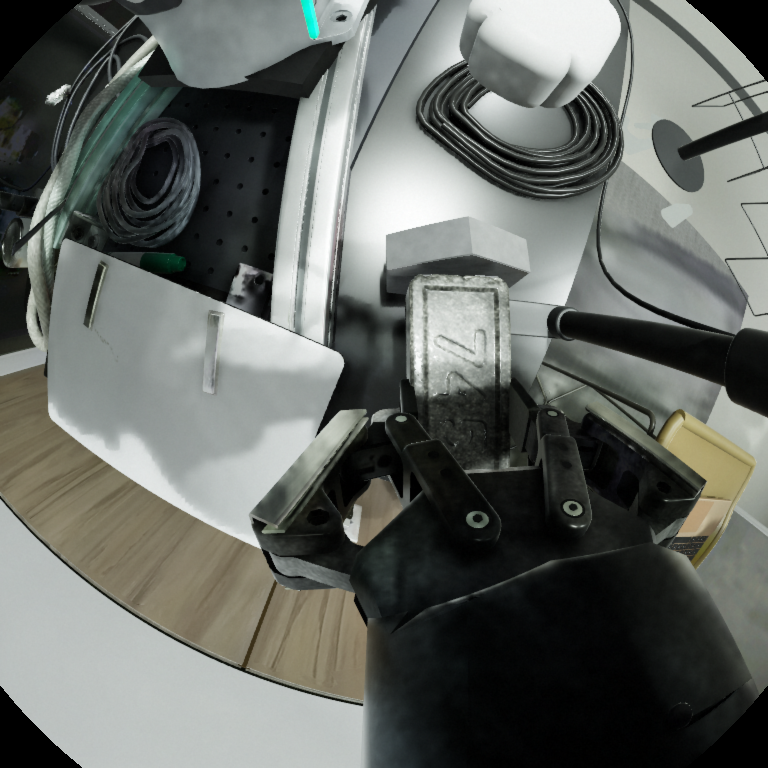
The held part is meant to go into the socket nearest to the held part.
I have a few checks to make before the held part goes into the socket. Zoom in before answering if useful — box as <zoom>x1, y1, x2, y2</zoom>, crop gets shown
<zoom>250, 150, 600, 500</zoom>
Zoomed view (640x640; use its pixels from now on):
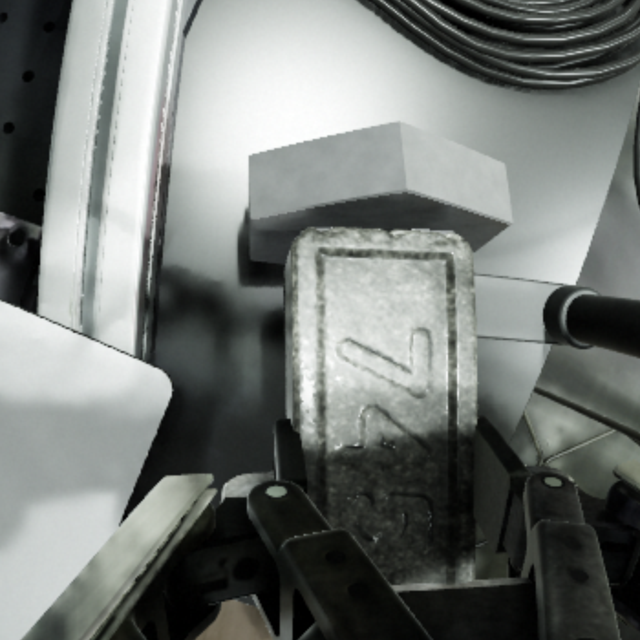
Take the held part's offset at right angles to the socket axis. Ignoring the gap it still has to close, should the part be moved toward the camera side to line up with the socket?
No
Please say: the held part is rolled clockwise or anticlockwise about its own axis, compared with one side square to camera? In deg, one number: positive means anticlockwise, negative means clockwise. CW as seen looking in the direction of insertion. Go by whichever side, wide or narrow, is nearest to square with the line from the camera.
-11.7
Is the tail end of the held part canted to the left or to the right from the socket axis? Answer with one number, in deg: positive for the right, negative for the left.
-0.8
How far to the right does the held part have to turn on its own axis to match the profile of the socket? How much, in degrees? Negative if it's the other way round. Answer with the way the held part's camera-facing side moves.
+0.4
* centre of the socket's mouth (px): [372, 241]
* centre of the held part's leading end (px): [373, 237]
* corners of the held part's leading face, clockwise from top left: [300, 222], [460, 227], [432, 252], [293, 249]
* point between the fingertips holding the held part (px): [379, 443]
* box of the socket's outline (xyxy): [293, 228, 458, 254]
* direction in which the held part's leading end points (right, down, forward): [-0.02, -1.00, -0.02]
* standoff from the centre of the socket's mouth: 8 mm
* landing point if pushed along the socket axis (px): [371, 211]
